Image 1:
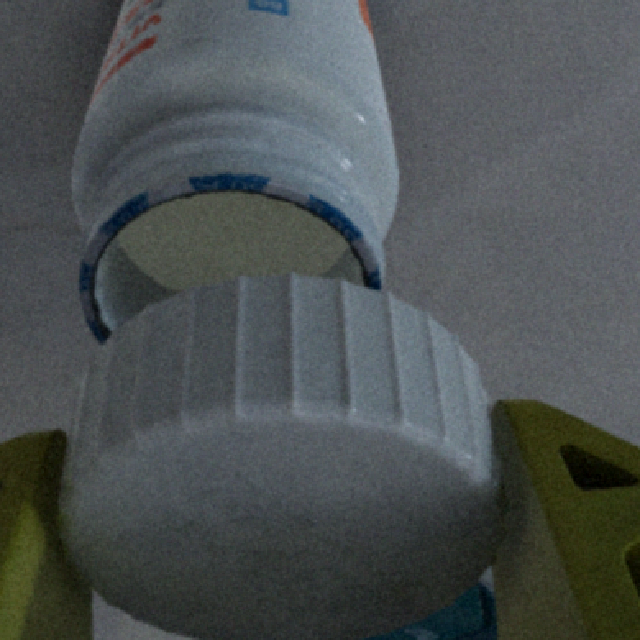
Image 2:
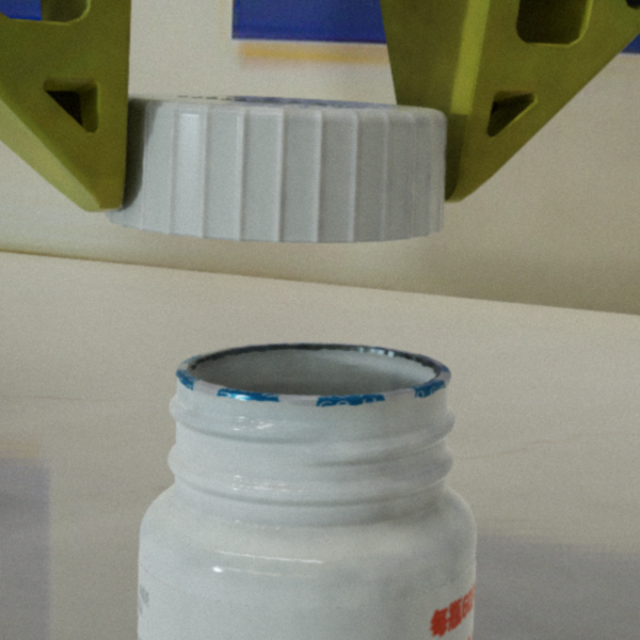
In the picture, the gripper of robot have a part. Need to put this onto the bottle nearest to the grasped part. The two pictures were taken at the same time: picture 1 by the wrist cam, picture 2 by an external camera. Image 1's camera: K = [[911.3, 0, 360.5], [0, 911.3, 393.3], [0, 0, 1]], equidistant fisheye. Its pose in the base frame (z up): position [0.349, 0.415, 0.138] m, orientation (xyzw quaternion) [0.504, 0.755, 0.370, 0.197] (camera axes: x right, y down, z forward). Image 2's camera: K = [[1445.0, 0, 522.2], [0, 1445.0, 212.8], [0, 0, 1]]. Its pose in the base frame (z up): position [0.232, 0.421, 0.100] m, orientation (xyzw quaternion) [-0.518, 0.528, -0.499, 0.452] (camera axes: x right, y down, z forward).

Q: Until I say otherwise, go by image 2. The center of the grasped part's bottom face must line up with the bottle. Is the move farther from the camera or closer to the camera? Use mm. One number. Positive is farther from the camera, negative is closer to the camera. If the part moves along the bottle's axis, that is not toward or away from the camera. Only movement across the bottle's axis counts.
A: 2.1

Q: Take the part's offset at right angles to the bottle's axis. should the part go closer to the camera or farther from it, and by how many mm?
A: farther from the camera, 2.1 mm

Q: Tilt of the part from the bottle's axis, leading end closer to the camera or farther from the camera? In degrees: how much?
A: 1° farther

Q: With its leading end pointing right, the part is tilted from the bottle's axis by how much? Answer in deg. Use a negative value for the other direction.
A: -1

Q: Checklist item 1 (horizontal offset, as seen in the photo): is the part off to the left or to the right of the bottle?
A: Left

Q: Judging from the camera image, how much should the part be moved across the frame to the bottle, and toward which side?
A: 5.3 mm toward the right
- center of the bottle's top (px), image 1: (229, 303)
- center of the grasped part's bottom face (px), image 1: (281, 428)
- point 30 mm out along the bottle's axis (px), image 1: (223, 523)
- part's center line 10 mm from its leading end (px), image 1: (282, 509)
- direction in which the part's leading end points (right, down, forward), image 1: [-0.07, -0.75, 0.66]
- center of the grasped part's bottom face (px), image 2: (277, 222)
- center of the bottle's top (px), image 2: (315, 367)
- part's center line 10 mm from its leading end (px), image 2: (280, 143)
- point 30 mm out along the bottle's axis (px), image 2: (321, 137)
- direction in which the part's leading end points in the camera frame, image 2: [-0.05, 0.99, 0.10]
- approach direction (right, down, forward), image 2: [-0.04, 0.99, 0.09]
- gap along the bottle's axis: 19.1 mm
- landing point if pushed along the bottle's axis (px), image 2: (274, 370)
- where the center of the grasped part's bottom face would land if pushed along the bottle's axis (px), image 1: (278, 298)

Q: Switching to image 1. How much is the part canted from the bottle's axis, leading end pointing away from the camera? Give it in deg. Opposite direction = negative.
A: 1

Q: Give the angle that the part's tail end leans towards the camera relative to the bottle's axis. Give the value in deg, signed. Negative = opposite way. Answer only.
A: 1

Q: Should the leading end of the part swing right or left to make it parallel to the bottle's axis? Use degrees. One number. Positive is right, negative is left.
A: -1

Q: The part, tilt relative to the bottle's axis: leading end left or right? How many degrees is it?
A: 1° right
